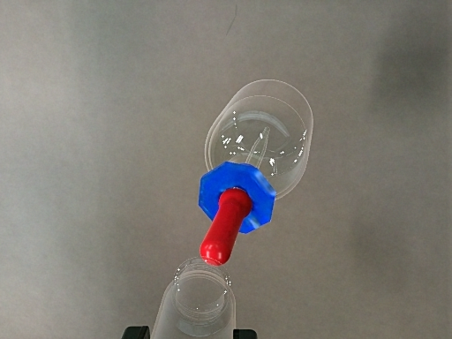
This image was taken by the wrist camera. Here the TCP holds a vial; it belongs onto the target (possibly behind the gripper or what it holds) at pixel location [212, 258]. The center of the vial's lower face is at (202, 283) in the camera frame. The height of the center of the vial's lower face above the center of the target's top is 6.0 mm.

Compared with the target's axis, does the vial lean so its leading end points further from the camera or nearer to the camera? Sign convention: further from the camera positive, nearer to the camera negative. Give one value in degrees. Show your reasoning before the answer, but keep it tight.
If it were straight, the vial would be seen about 44° from end-on
It's seen about 25° from end-on
Its rear end leans 44 - 25 = 19° nearer to the camera, so its leading end points further from the camera
Final answer: 19

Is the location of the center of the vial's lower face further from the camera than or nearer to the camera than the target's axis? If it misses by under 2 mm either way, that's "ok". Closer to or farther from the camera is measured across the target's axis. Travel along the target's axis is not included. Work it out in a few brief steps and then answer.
Leading end at (202, 283), target at (212, 258)
Gap along the axis ≈ 6.0 mm
Pushed straight on, it lands at (206, 273)
Its miss has a component of 15.9 px further from the camera
Scale that way ≈ 1.88 px/mm
Offset = 15.9 / 1.88 = 8.5 mm
Final answer: Further

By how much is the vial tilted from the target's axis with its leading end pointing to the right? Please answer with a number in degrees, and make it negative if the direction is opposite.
-6

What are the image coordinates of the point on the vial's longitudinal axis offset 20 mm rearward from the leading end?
(198, 307)

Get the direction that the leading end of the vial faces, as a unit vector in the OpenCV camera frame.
[0.02, -0.21, 0.98]

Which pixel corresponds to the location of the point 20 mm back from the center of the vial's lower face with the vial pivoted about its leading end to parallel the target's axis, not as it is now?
(186, 319)
